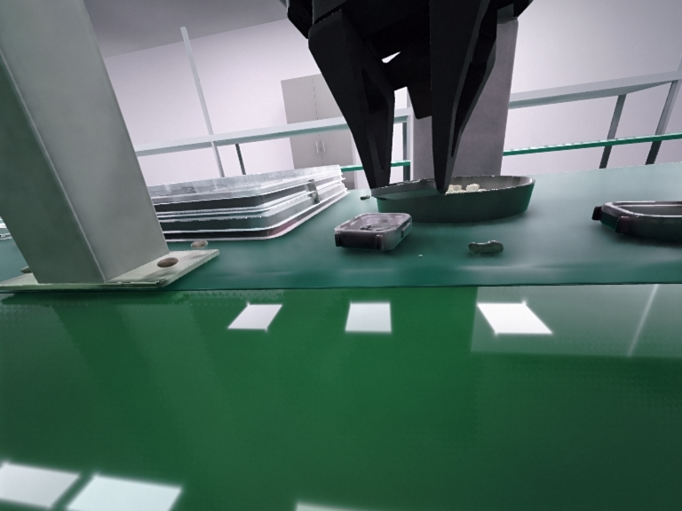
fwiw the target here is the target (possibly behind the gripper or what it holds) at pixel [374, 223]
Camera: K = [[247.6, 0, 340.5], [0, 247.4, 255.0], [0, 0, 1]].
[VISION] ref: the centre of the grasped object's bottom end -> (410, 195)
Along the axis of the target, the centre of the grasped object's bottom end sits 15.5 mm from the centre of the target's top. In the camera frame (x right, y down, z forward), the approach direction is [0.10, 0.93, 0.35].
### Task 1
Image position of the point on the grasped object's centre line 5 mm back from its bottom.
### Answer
(409, 185)

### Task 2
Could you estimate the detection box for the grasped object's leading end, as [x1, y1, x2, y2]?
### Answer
[368, 187, 446, 199]

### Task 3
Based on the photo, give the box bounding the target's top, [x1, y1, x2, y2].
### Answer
[340, 215, 405, 233]

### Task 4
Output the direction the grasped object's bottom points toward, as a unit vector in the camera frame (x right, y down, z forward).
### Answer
[0.07, 0.99, 0.12]

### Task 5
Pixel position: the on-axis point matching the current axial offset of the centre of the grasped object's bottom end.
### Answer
(373, 196)

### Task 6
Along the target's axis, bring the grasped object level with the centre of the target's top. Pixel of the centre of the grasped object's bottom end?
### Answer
(410, 224)

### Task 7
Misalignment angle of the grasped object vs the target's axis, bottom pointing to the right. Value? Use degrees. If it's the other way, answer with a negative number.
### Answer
1

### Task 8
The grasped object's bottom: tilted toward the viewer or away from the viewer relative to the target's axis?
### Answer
toward

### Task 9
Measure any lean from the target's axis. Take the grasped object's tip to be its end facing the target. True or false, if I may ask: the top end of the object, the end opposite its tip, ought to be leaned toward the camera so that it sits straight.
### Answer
True

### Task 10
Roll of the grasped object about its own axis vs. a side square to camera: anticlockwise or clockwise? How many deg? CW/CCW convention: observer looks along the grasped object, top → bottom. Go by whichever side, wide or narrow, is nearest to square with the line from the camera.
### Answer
clockwise, 16 degrees

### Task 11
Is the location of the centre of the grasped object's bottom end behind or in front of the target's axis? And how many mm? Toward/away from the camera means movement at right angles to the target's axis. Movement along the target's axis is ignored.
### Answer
Can't tell exactly from this view: somewhere between 9.0 mm in front and 1.0 mm behind. I'd look again from closer, or from another side.

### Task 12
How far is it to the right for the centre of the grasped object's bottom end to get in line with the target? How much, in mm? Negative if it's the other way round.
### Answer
-19.5

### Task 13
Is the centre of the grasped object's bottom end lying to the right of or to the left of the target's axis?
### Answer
right

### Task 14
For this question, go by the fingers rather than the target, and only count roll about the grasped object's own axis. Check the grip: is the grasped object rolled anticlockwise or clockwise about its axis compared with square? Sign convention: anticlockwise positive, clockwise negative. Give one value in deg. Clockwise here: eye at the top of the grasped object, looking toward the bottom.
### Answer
-1
